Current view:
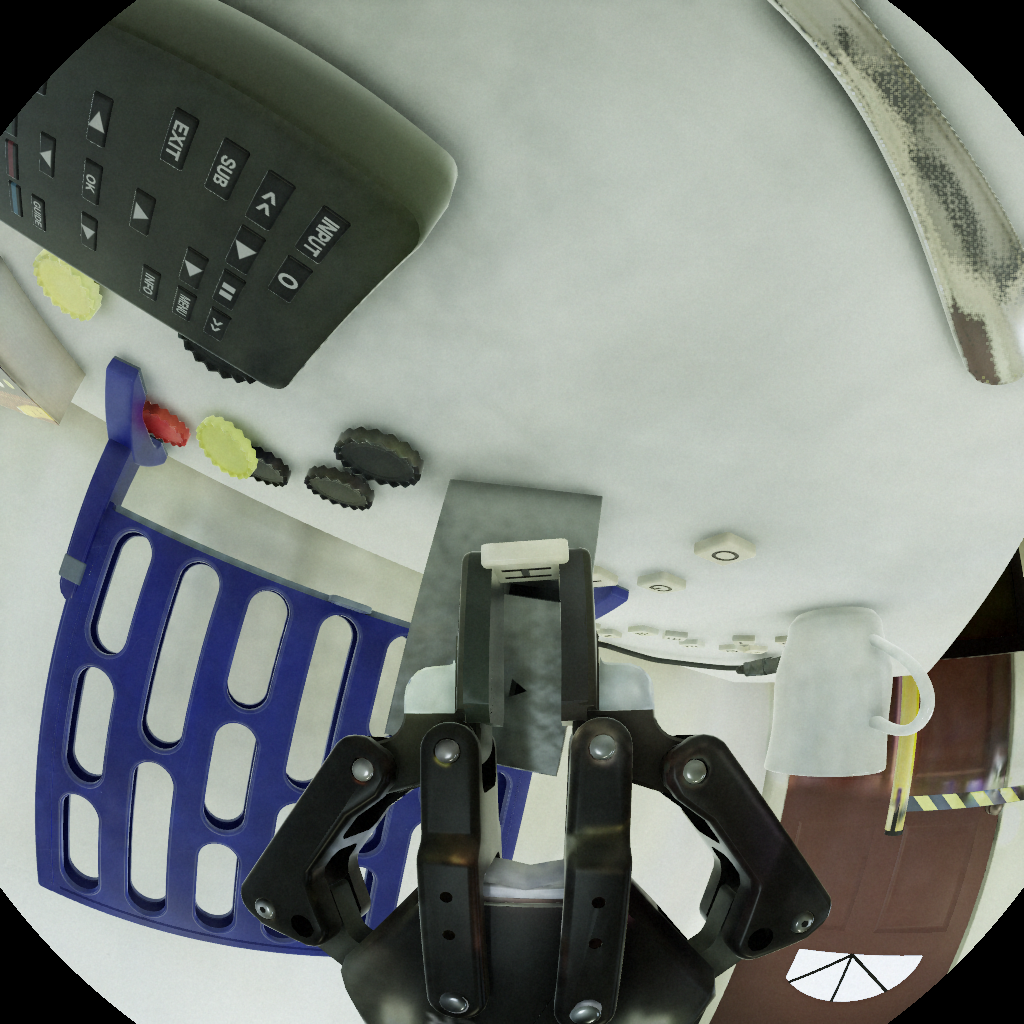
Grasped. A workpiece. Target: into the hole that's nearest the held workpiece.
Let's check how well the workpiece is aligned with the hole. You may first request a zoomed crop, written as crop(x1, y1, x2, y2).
crop(470, 500, 620, 650)
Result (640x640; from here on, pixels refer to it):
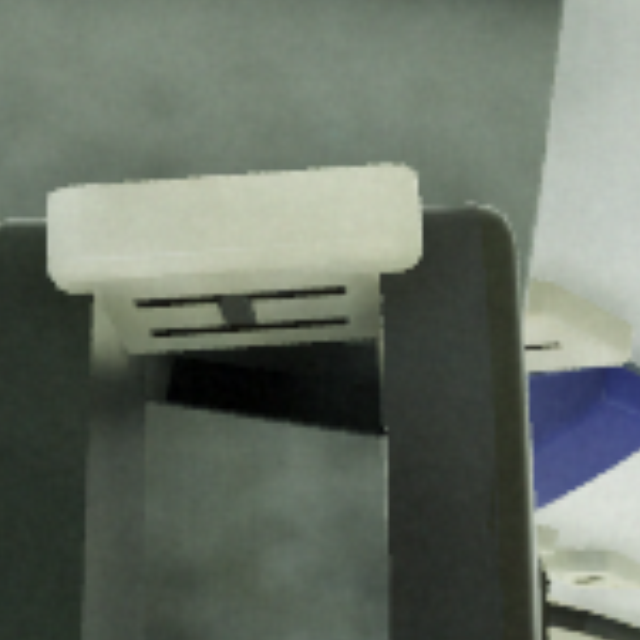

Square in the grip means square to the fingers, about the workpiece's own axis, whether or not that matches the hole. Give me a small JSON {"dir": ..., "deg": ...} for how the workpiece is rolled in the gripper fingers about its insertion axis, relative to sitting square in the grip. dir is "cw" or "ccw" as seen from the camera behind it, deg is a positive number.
{"dir": "ccw", "deg": 2}

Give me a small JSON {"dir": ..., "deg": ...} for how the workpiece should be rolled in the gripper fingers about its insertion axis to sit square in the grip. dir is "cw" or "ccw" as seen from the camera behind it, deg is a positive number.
{"dir": "cw", "deg": 2}

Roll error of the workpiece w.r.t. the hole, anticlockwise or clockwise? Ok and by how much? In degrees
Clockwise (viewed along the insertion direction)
Anticlockwise, 13 deg

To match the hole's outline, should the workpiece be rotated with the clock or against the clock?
with

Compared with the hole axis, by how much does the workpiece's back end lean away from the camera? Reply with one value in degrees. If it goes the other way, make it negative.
-4

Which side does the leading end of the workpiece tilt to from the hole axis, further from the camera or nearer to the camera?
Further

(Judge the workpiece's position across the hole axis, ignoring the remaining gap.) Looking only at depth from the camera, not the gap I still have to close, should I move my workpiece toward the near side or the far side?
Toward the far side.
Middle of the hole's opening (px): (279, 375)
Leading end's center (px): (253, 310)
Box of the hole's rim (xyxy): [135, 314, 425, 438]
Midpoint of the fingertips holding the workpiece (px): (249, 282)
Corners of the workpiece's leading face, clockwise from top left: (94, 280), (409, 259), (415, 338), (96, 359)
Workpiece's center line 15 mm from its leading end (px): (236, 242)
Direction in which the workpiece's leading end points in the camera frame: [0.10, 0.37, 0.93]
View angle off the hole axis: 16 deg
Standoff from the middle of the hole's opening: 26.7 mm
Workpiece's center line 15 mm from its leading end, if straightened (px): (223, 226)
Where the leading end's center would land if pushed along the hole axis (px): (291, 415)
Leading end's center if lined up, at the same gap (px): (239, 262)
